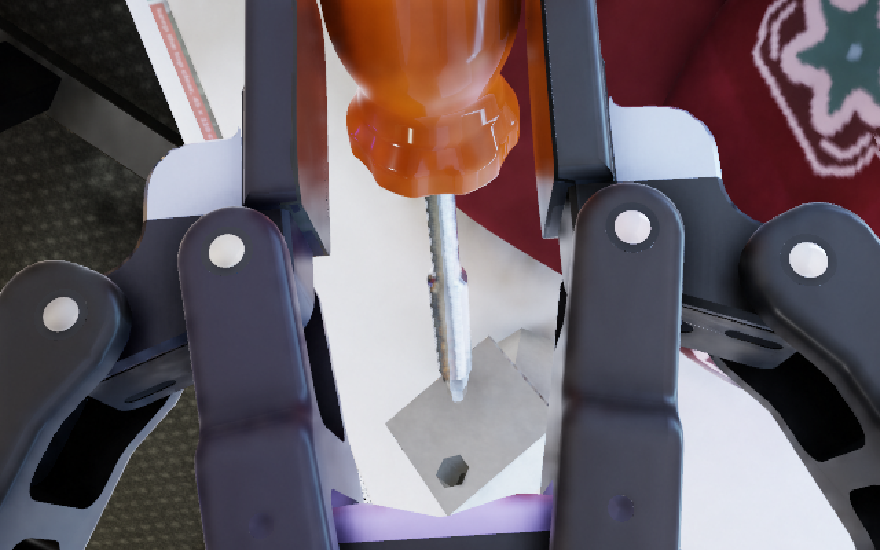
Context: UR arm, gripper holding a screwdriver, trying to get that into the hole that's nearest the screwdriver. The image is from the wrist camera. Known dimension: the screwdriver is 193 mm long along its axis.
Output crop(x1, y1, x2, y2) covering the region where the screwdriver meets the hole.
crop(350, 320, 570, 540)
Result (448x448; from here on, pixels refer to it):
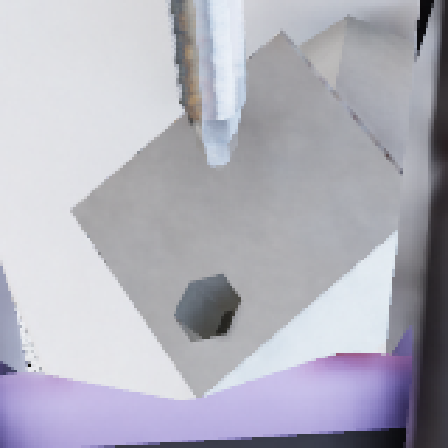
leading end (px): (218, 165)
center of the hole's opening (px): (207, 307)
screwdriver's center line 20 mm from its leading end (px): (212, 96)
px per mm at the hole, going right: 6.6
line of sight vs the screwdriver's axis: 26°
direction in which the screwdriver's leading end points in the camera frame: [0.06, 0.55, 0.83]
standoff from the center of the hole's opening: 17.0 mm

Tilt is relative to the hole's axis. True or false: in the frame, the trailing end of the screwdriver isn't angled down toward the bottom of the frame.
True

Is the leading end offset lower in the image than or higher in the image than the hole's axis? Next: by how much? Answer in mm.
13.2 mm higher

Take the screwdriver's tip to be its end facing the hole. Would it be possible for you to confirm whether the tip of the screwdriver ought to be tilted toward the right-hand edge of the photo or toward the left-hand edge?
It ought to be tilted toward the right-hand edge.

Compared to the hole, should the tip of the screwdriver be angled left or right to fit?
Right.
